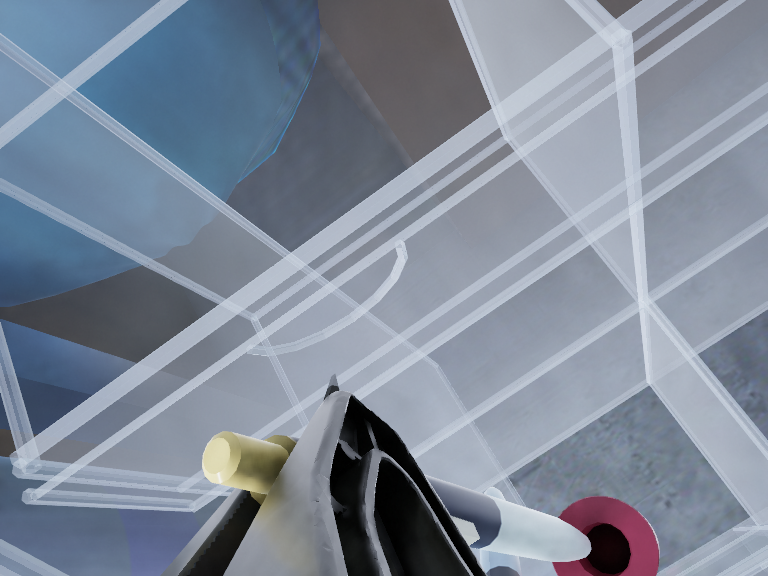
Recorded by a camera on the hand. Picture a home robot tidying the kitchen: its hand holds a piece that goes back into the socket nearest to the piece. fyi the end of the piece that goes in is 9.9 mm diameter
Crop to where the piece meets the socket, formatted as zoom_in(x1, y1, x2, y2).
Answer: zoom_in(500, 426, 650, 576)
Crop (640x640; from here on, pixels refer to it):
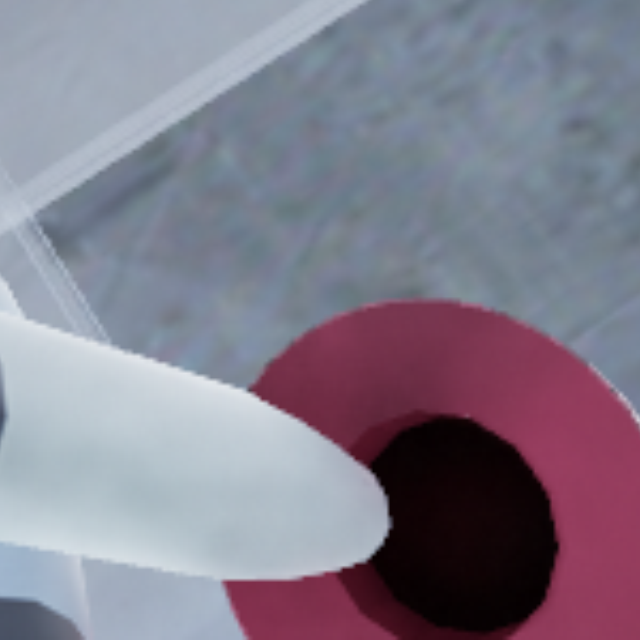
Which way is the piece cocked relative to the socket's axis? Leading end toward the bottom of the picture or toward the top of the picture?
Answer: down
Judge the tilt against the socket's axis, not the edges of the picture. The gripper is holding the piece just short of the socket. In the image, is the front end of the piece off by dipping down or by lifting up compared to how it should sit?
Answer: down
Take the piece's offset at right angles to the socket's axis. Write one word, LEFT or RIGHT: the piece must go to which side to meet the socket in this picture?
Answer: RIGHT
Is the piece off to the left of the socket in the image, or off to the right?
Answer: It's off to the left.
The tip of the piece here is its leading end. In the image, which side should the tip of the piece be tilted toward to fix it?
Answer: Left
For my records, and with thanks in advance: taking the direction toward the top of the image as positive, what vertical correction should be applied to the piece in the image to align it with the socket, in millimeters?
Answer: -0.6 mm
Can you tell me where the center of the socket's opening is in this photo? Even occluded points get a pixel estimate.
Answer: (438, 530)
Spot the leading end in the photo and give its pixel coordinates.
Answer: (370, 520)
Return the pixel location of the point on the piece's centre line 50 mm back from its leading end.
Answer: (82, 446)
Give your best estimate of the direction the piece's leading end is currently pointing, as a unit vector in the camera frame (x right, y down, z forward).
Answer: [0.52, 0.36, 0.78]
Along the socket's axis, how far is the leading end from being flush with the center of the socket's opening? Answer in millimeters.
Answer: Hard to tell from nearly end-on: about 0 to 18 mm. A side view would help.
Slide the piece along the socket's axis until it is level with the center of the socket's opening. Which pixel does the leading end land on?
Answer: (370, 519)
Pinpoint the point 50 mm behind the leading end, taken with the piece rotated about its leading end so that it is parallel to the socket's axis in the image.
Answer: (276, 537)
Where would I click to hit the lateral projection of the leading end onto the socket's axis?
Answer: (438, 530)
